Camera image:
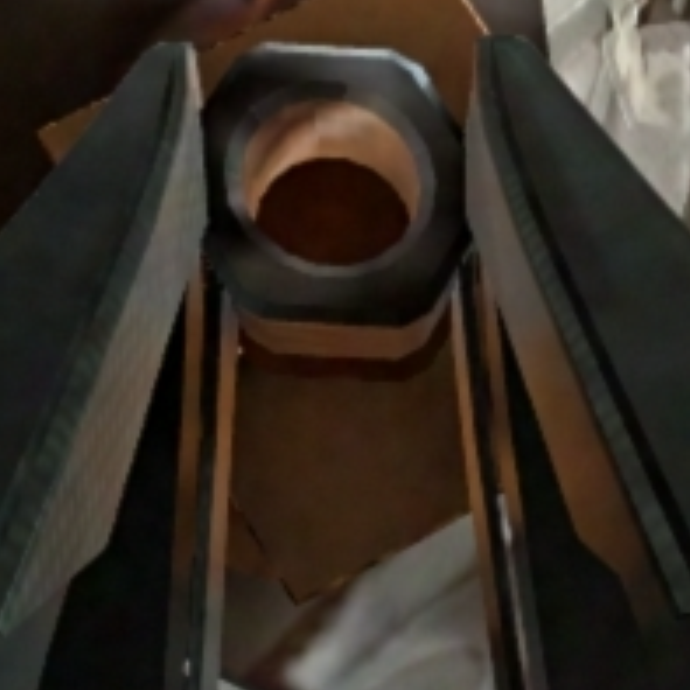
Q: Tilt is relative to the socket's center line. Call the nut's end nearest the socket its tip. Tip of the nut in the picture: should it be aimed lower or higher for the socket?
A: higher
